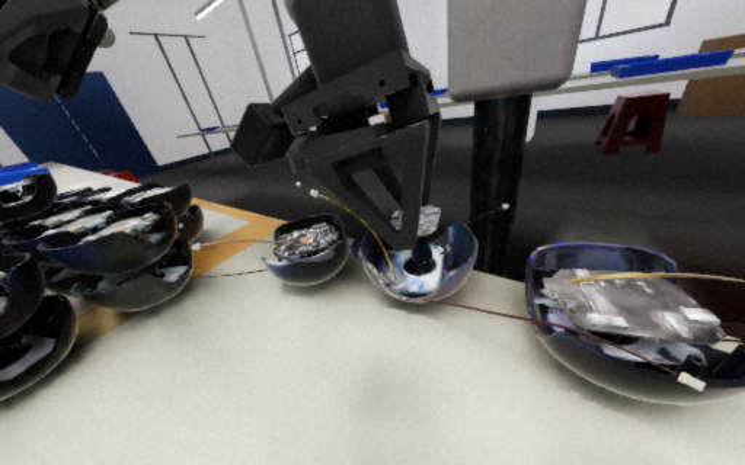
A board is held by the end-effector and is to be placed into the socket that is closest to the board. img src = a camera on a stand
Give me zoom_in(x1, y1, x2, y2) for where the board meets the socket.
zoom_in(350, 160, 500, 310)
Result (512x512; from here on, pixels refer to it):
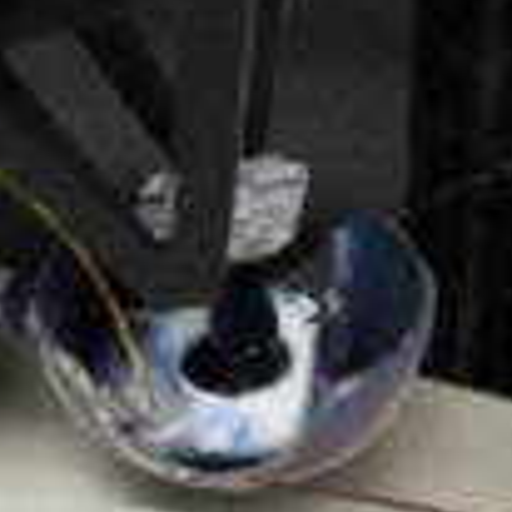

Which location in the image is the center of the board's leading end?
[246, 333]

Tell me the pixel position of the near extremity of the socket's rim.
[232, 395]

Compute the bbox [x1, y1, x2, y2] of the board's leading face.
[212, 314, 281, 353]

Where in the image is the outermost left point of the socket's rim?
[178, 363]

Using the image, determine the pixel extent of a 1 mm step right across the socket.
4.4

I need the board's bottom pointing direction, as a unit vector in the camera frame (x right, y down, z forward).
[0.29, 0.87, 0.39]

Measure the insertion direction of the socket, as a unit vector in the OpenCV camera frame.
[0.16, 0.86, 0.49]

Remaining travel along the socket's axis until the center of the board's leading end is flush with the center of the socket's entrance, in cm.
0.52 cm

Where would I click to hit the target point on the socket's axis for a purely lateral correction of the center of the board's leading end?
[228, 343]

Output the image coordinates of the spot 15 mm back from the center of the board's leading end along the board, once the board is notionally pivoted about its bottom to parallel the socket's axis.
[242, 279]

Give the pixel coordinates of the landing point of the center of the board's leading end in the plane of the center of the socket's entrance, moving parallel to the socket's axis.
[247, 351]

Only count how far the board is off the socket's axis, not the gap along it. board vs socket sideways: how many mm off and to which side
4.1 mm, right

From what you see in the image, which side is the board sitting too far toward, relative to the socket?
The right
